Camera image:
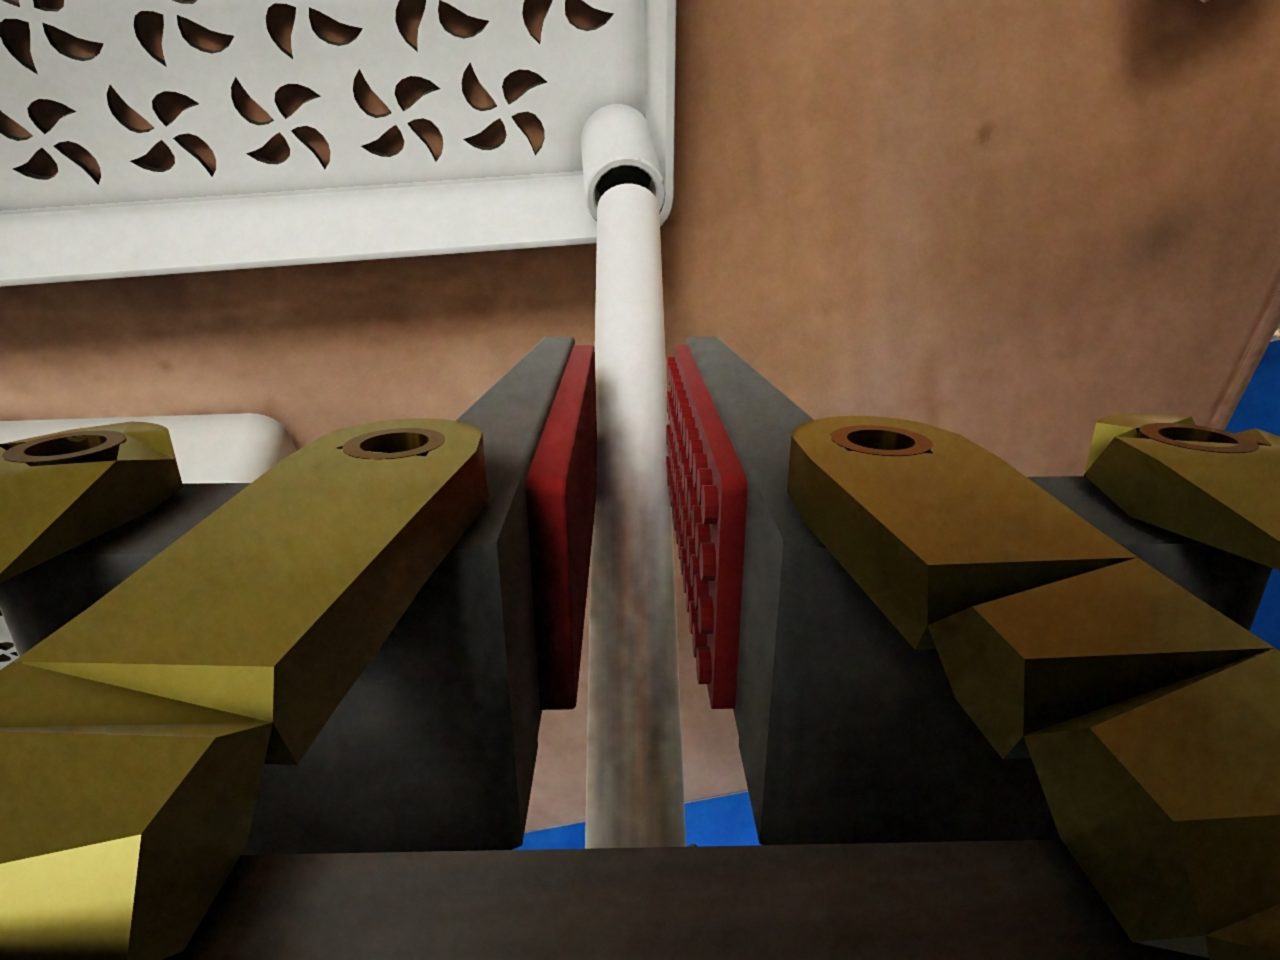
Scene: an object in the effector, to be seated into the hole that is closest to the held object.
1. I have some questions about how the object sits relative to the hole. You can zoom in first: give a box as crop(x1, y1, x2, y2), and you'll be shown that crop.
crop(500, 110, 740, 350)
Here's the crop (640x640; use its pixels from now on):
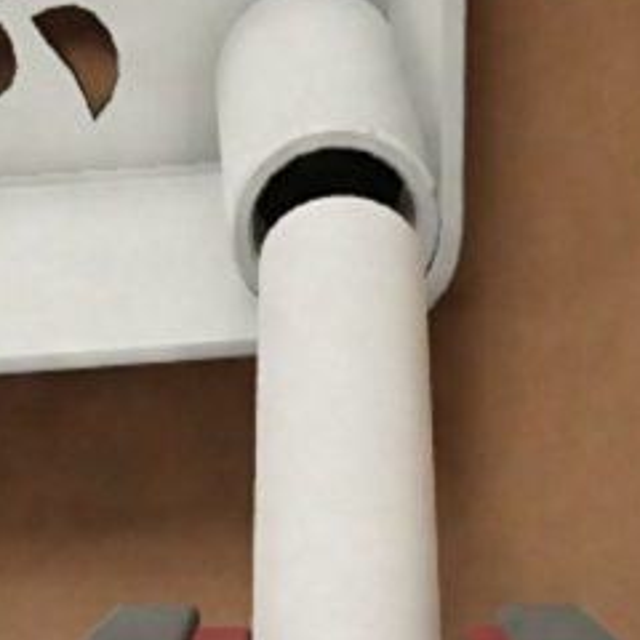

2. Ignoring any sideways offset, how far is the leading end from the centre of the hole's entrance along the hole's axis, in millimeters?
4 mm

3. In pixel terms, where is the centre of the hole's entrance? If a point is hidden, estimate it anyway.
(335, 231)

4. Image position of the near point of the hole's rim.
(322, 151)

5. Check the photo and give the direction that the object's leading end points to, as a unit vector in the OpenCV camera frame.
[-0.02, -0.87, 0.49]

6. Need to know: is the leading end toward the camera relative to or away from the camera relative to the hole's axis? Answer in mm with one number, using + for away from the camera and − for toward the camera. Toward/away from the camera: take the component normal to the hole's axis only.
1

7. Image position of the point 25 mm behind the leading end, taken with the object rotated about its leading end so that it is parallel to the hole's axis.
(374, 459)

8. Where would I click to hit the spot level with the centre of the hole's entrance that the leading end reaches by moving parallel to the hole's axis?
(337, 237)

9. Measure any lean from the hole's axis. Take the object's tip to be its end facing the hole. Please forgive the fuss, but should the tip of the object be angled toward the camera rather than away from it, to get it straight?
No

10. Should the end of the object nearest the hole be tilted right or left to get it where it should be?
left

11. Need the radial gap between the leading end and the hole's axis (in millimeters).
1 mm
